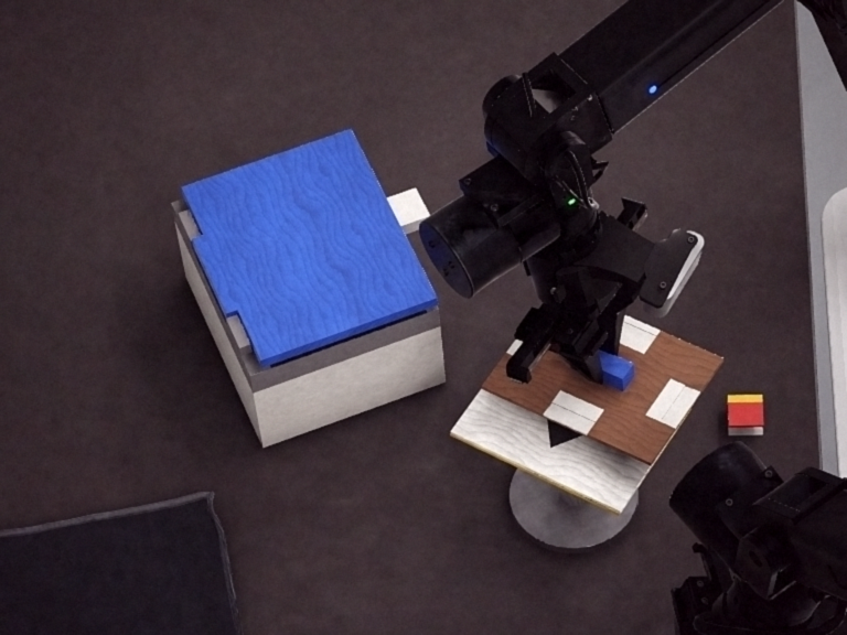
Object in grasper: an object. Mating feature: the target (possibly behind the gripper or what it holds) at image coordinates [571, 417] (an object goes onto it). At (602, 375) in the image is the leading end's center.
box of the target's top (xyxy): [449, 328, 692, 511]
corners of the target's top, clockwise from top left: (524, 328), (692, 404), (620, 511), (449, 431)
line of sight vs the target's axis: 35 degrees
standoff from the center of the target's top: 19 mm
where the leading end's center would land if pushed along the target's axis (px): (603, 390)
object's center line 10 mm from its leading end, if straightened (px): (602, 367)
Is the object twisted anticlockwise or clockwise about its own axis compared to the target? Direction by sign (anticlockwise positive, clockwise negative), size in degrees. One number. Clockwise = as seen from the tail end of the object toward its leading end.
-1
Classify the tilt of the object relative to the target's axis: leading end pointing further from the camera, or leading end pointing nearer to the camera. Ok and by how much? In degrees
1 degree nearer
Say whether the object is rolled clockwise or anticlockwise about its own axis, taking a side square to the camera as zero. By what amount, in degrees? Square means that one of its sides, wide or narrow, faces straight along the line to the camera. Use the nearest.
34 degrees clockwise
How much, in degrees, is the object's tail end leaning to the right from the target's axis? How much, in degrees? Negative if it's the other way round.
-1
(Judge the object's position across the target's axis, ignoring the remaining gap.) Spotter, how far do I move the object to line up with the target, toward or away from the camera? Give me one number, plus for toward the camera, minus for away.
+23 mm
